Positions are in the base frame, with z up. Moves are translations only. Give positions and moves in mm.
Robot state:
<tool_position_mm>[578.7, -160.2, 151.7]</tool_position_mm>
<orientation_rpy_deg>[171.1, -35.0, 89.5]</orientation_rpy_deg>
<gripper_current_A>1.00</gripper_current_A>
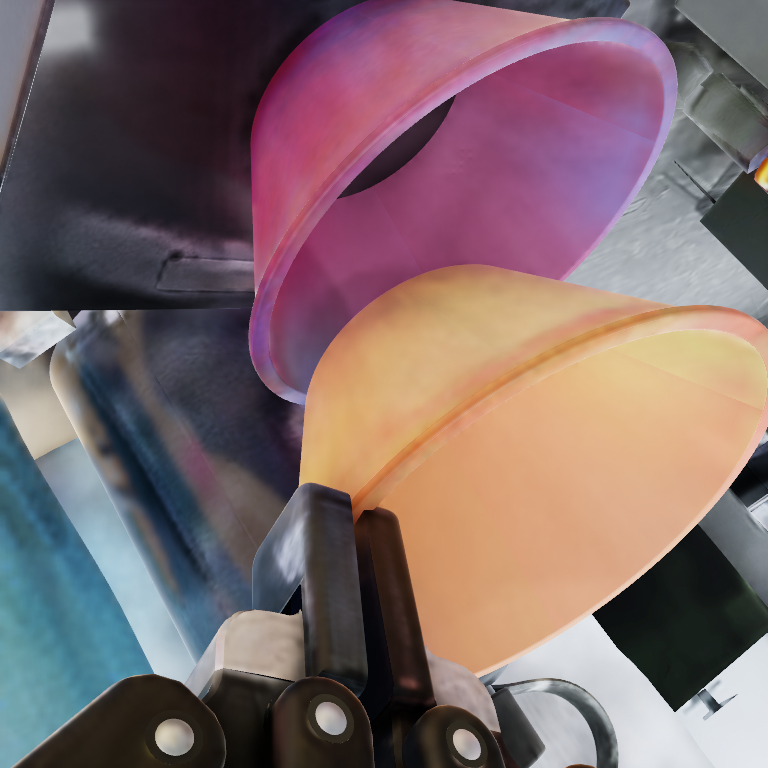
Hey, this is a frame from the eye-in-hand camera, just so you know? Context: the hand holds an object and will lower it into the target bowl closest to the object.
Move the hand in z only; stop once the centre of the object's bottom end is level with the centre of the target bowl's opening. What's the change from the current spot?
[0.0, 0.0, -12.6]
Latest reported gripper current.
1.00 A
